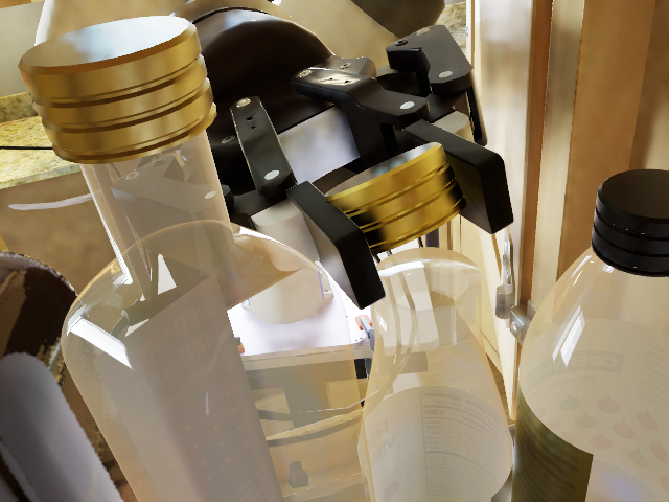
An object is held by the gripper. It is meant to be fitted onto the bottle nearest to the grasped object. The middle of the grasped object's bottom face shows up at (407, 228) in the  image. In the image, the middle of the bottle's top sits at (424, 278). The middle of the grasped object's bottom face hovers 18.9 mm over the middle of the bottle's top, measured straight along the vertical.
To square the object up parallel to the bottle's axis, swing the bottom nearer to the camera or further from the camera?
Further

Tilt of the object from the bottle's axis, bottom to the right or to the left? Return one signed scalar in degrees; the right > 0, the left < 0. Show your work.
Bottom at (407, 228)
10 mm back along its center line: (391, 195)
If it were straight, that would be at (404, 196)
The difference has a component of 13.2 px to the left
At about 3.83 px/mm, that's 13.2 / 3.83 = 3.4 mm
Its top leans asin(3.4 / 10) = 20° that way, so its bottom points to the right
Final answer: 20

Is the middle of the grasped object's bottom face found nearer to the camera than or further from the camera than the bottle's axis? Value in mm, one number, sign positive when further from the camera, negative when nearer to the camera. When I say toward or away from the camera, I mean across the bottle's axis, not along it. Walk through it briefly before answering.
Bottom at (407, 228), bottle at (424, 278)
Gap along the axis ≈ 18.9 mm
Pushed straight on, it lands at (411, 284)
Its miss has a component of 4.6 px nearer to the camera
Scale that way ≈ 2.14 px/mm
Offset = 4.6 / 2.14 = 2.1 mm
Final answer: -2.1

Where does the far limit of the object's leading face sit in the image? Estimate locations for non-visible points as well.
(413, 213)

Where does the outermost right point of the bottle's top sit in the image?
(481, 275)

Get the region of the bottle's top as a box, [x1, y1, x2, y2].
[368, 246, 481, 315]

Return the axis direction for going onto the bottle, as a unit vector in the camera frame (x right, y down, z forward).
[0.13, 0.82, 0.56]

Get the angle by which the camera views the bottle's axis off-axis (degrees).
52 deg

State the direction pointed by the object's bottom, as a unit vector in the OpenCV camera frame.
[0.43, 0.88, 0.18]

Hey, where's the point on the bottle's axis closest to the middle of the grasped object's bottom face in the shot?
(421, 223)
